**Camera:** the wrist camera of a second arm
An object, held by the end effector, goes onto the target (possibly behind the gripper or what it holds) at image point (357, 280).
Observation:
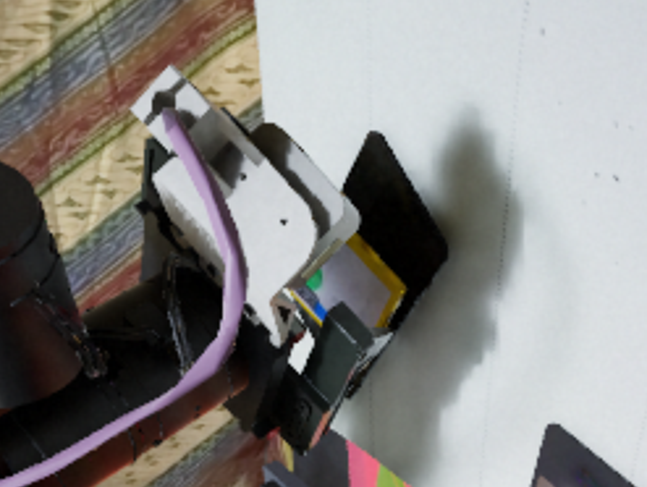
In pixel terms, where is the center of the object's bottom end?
(343, 283)
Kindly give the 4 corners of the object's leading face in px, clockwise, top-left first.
(316, 186), (408, 287), (366, 367), (286, 280)
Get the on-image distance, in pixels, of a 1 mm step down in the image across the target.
2.0
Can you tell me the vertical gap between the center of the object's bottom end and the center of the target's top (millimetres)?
12.6 mm
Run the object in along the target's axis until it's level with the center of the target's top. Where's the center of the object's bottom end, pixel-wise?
(363, 278)
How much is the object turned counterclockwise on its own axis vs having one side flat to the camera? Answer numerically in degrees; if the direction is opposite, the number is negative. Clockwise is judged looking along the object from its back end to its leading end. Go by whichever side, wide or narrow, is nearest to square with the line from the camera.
19.3
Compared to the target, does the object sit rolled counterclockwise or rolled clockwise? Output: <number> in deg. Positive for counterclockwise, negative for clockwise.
2.1
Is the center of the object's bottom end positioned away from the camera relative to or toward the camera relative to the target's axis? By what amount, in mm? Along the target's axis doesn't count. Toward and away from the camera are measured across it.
Hard to tell from this view: probably between 15.0 mm toward and 3.0 mm toward. A closer look or another angle would help.
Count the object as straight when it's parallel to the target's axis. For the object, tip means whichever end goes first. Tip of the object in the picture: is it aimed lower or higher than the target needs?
higher
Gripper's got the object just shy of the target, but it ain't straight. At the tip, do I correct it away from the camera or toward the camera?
Toward
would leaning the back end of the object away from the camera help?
yes
